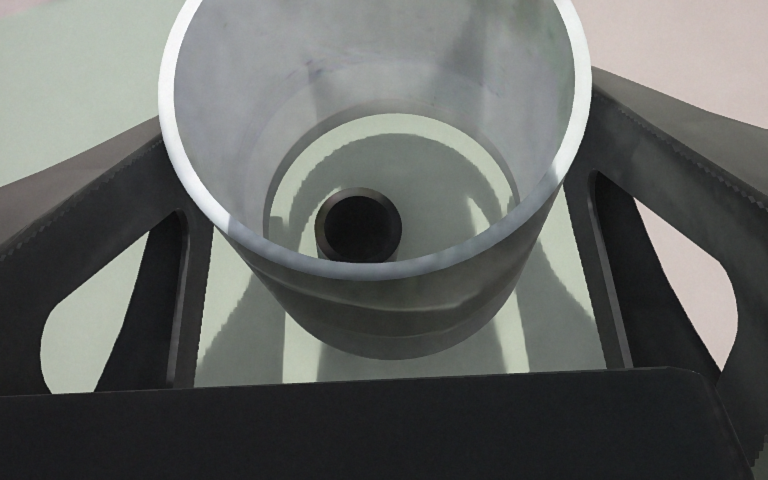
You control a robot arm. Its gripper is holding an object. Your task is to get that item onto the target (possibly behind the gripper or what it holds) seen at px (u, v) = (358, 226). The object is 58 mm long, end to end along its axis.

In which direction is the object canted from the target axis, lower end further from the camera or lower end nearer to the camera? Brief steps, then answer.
Lower end at (392, 225)
50 mm back along its center line: (375, 102)
If it were straight, that would be at (412, 96)
The difference has a component of 8.5 px nearer to the camera
At about 6.5 px/mm, that's 8.5 / 6.5 = 1.3 mm
Its tail end leans asin(1.3 / 50) = 1° that way, so its lower end points further from the camera
Answer: further
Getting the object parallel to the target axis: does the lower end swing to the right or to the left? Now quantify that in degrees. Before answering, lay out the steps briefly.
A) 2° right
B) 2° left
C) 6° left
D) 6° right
Lower end at (392, 225)
50 mm back along its center line: (375, 102)
If it were straight, that would be at (412, 96)
The difference has a component of 36.2 px to the left
At about 7.4 px/mm, that's 36.2 / 7.4 = 4.9 mm
Its tail end leans asin(4.9 / 50) = 6° that way, so its lower end points to the right
Answer: C
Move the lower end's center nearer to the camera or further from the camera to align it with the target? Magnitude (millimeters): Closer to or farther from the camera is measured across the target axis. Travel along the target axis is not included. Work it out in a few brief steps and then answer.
Lower end at (392, 225), target at (358, 226)
Gap along the axis ≈ 3.4 mm
Pushed straight on, it lands at (391, 231)
Its miss has a component of 1.6 px nearer to the camera
Scale that way ≈ 4.59 px/mm
Offset = 1.6 / 4.59 = 0.3 mm
Answer: further, 0.3 mm
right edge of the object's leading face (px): (528, 233)
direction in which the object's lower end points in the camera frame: [0.06, 0.31, 0.95]
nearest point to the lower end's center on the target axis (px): (358, 220)
